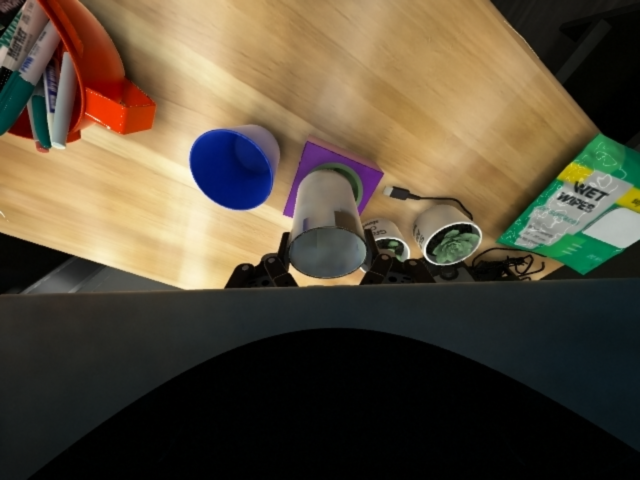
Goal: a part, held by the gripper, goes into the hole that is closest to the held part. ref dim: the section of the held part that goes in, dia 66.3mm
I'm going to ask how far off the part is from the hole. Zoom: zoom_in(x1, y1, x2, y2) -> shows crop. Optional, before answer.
zoom_in(240, 110, 420, 290)
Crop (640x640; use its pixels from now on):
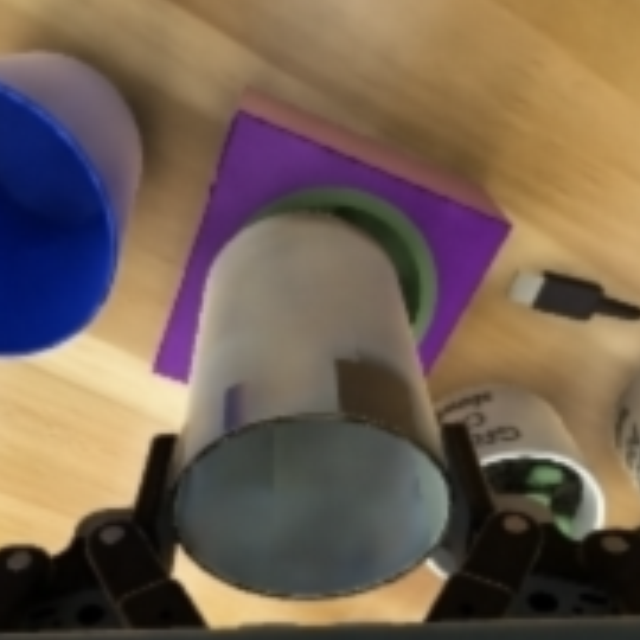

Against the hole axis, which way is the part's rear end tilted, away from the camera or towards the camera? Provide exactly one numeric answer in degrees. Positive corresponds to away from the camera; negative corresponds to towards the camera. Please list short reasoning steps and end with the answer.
Leading end at (301, 296)
50 mm back along its center line: (305, 392)
If it were straight, that would be at (305, 368)
The difference has a component of 25.6 px away from the camera
At about 3.03 px/mm, that's 25.6 / 3.03 = 8.4 mm
Its rear end leans asin(8.4 / 50) = 10° that way, so its leading end points towards the camera
So: +10

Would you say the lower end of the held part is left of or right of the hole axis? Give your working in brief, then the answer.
Leading end at (301, 296), hole at (326, 299)
Gap along the axis ≈ 10.6 mm
Pushed straight in, it lands at (300, 284)
Its miss has a component of 24.2 px left
Scale that way ≈ 2.83 px/mm
Offset = 24.2 / 2.83 = 8.6 mm
So: left

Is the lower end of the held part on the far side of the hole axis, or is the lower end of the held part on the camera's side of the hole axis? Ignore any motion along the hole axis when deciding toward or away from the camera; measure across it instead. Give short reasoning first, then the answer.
Leading end at (301, 296), hole at (326, 299)
Gap along the axis ≈ 10.6 mm
Pushed straight in, it lands at (300, 284)
Its miss has a component of 17.7 px towards the camera
Scale that way ≈ 2.67 px/mm
Offset = 17.7 / 2.67 = 6.6 mm
So: camera's side
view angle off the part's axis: 33°
